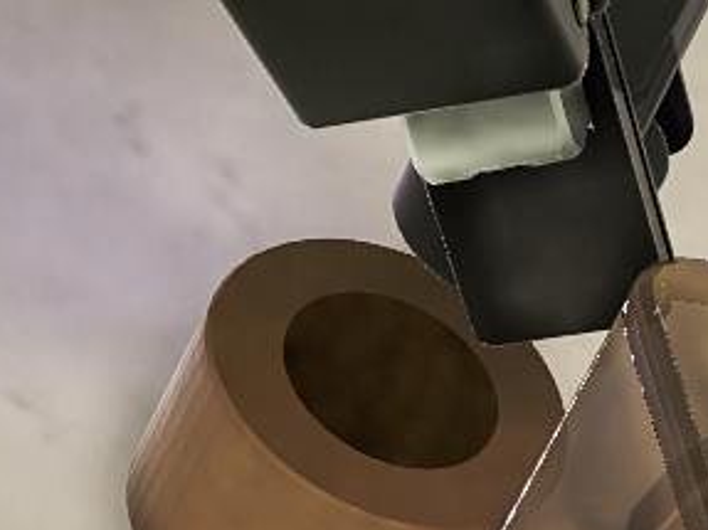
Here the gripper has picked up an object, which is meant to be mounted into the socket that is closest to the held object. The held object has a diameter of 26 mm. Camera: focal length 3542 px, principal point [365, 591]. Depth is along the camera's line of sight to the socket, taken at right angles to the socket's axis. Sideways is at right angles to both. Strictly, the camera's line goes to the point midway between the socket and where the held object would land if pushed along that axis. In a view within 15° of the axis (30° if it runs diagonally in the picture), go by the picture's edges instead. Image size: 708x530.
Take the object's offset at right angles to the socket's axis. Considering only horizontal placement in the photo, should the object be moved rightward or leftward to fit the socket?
It should be moved leftward.
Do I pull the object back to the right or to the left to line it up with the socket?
left
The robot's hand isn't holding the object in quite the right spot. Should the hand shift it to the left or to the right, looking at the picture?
It should shift it to the left.
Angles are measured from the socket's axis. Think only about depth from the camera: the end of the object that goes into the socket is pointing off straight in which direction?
Toward the camera
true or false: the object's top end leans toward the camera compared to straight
false
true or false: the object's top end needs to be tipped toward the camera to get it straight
true
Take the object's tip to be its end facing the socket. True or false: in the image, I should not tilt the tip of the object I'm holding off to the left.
False
